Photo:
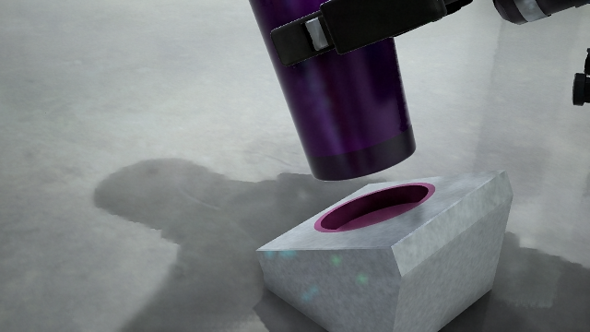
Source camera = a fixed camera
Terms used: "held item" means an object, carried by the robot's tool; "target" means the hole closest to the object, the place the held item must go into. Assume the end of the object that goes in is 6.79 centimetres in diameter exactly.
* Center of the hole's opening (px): [373, 206]
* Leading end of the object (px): [364, 162]
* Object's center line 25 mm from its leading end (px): [353, 124]
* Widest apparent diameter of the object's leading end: 107 px
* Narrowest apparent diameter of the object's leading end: 26 px
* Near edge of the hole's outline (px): [378, 220]
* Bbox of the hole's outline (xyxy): [320, 185, 428, 229]
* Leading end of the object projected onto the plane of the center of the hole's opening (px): [378, 204]
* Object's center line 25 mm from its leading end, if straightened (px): [351, 125]
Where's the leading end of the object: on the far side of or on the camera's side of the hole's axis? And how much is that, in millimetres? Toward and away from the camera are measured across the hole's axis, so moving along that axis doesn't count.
Can't tell exactly from this view: probably between 8 mm to the camera's side and 3 mm to the far side. I'd look again from closer, or from another side.
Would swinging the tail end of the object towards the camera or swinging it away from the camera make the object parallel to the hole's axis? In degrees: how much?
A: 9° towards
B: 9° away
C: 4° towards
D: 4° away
D
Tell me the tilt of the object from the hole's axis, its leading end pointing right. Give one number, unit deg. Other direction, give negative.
-3
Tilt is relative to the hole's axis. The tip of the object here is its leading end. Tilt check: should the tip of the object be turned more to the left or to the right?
right
